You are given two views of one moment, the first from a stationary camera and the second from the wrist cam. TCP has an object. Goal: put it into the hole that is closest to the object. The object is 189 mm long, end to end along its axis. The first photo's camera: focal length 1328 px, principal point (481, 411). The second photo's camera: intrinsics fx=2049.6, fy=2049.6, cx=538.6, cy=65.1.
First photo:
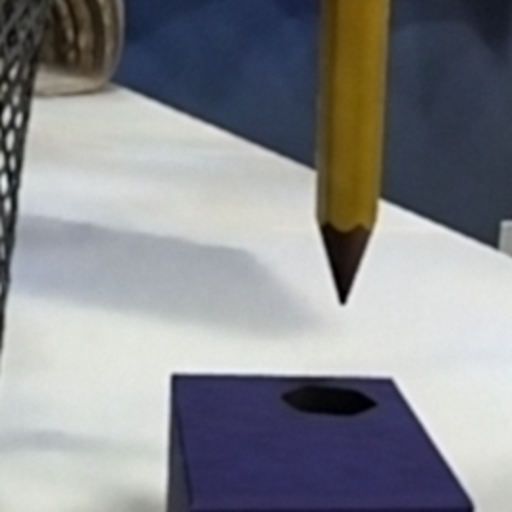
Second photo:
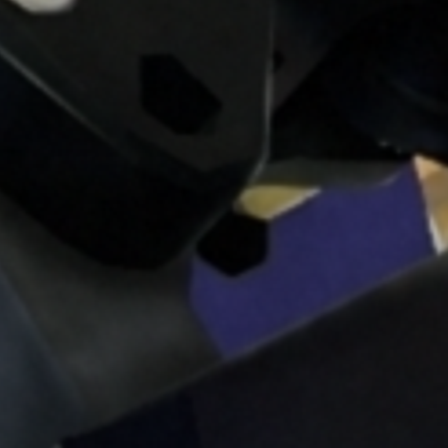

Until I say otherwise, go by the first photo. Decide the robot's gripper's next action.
Move the object 3.9 mm closer to the camera. Then guide it straight in.
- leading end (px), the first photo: (342, 305)
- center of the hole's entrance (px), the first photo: (328, 400)
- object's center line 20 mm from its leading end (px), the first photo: (349, 154)
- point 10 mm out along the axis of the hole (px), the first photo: (333, 328)
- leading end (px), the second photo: (235, 209)
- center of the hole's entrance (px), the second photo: (232, 236)
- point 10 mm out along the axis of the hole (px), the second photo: (254, 220)
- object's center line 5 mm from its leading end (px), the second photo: (247, 201)
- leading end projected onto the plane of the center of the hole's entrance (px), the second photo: (208, 229)
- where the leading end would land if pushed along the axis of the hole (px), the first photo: (336, 392)
